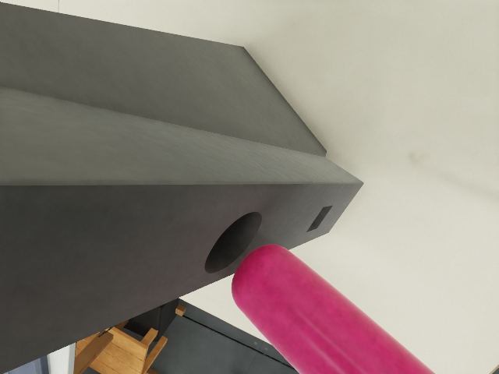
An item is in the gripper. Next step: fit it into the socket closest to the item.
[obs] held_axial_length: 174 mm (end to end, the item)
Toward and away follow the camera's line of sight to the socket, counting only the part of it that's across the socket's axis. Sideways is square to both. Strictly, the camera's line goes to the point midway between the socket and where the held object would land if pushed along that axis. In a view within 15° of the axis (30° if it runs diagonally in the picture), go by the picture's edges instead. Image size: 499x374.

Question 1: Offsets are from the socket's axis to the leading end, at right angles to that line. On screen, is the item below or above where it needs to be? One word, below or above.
below
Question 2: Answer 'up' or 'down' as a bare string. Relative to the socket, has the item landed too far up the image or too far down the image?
down
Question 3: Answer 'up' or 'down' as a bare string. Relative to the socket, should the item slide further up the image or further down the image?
up
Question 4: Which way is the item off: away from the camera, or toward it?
away
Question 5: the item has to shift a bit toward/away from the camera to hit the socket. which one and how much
toward, 5 mm
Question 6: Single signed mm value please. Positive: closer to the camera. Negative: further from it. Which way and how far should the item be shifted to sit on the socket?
5
